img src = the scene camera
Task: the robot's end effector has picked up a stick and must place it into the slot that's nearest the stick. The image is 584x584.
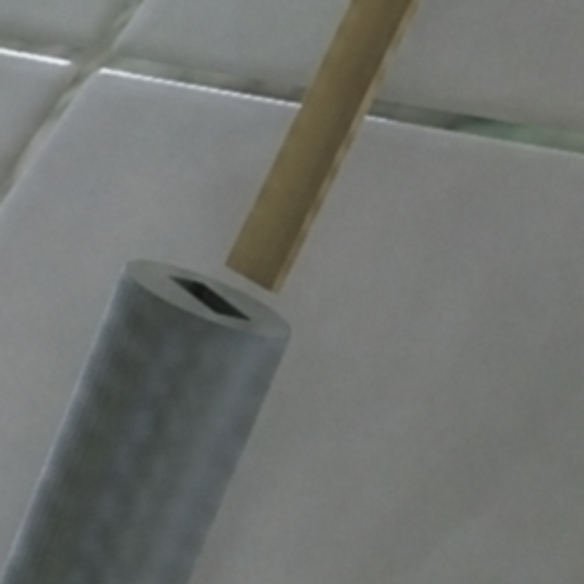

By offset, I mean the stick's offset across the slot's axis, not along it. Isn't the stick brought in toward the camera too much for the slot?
Yes
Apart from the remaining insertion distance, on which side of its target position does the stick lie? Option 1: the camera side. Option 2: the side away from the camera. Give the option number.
1
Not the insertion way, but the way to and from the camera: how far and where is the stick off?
2.7 mm too close to the camera
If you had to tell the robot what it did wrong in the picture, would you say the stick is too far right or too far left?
I'd say it's too far right.
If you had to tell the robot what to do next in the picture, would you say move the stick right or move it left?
I'd say move it left.
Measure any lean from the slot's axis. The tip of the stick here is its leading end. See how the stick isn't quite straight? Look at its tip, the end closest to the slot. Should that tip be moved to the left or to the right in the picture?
Right
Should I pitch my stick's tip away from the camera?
Yes.
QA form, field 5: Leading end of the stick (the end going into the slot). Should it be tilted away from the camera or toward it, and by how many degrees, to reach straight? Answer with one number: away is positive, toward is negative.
6°
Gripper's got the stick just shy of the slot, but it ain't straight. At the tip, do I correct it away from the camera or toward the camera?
Away
